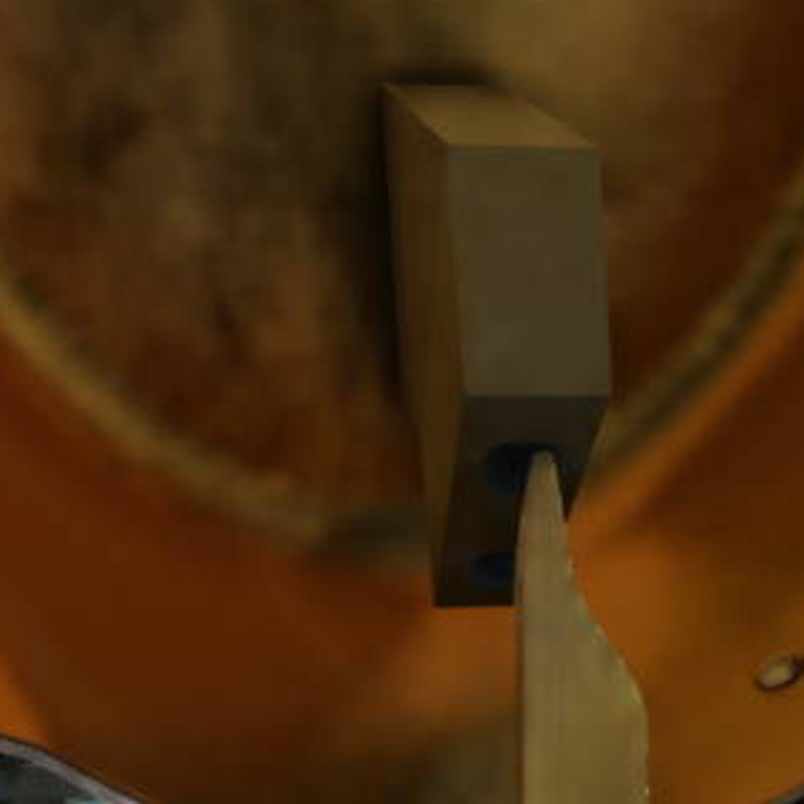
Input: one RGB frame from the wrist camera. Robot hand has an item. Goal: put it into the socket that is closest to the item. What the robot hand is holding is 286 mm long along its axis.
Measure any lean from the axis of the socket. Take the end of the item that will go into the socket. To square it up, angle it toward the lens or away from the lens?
Toward the lens
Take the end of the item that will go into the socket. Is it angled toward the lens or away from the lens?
Away from the lens
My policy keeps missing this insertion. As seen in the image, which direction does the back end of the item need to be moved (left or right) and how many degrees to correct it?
Right, 3 degrees
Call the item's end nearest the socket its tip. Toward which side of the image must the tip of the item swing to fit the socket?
Left
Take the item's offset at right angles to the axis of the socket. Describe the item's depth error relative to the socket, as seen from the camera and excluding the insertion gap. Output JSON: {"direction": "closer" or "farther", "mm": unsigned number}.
{"direction": "closer", "mm": 3.5}
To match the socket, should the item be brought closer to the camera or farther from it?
Farther
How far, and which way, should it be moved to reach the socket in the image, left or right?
3.6 mm left
